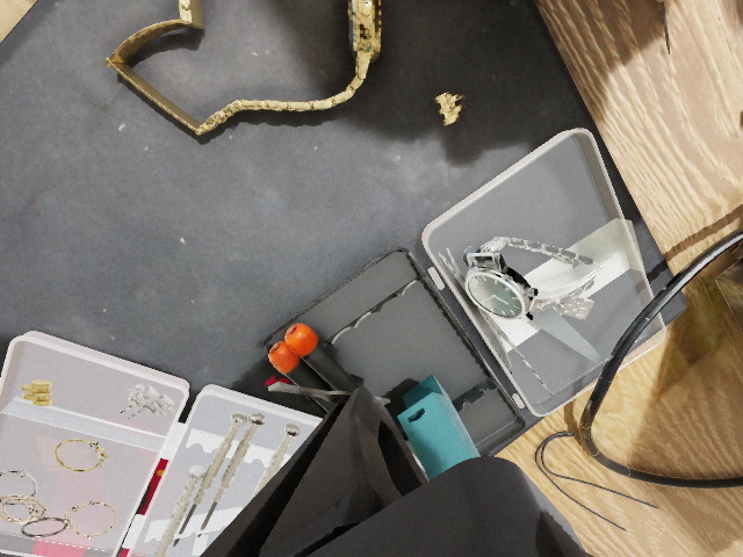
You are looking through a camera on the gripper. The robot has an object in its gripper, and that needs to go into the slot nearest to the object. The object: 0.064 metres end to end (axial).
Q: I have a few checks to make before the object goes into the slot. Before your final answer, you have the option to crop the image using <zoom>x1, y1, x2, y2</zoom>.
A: <zoom>340, 350, 460, 470</zoom>
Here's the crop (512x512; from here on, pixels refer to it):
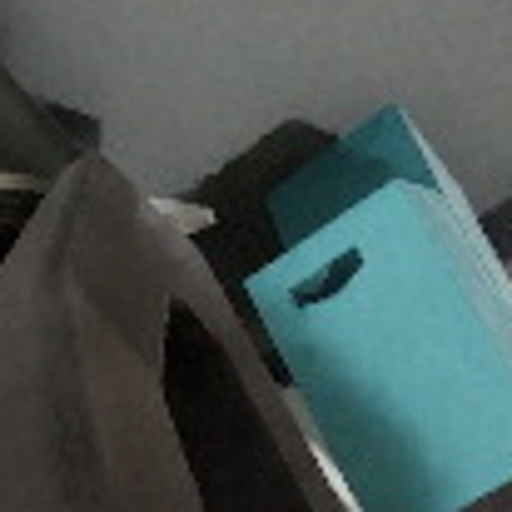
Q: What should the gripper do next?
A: Shift the object 2.3 mm toward the bottom of the picture and 8.2 mm toward the viewer. Then push it straight in.
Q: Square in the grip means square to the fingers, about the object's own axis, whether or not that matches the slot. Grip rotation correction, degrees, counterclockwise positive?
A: +11°
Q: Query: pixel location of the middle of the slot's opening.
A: (328, 281)
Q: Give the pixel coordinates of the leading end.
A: (185, 229)
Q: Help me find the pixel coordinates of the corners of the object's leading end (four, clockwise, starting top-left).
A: (151, 236), (216, 209), (219, 222), (155, 249)
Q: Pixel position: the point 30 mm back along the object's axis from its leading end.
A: (13, 202)
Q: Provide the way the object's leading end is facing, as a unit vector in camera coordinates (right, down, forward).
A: [0.46, 0.34, 0.82]
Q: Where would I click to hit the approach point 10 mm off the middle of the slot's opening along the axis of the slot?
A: (288, 275)
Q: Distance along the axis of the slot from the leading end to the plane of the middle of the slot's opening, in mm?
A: 15.6 mm
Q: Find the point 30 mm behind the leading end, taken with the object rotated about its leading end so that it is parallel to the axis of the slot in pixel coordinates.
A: (15, 197)
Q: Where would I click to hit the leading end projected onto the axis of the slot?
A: (264, 271)
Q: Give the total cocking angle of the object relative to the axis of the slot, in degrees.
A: 1 degree
